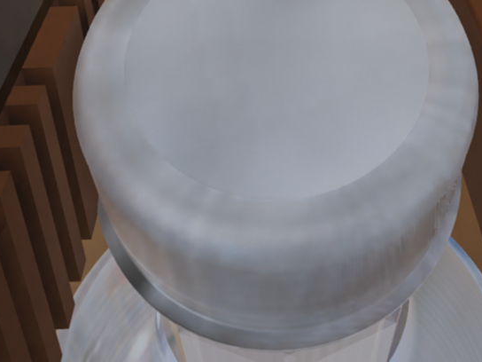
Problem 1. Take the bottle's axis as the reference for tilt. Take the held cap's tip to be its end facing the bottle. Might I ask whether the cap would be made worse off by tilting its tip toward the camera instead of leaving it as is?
No

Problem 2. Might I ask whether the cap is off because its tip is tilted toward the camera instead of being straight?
No

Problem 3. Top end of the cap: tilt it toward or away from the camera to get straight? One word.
away

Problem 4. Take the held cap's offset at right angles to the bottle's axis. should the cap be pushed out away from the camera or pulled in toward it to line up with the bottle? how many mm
pulled in toward the camera, 3 mm

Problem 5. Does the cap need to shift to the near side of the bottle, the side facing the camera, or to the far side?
near
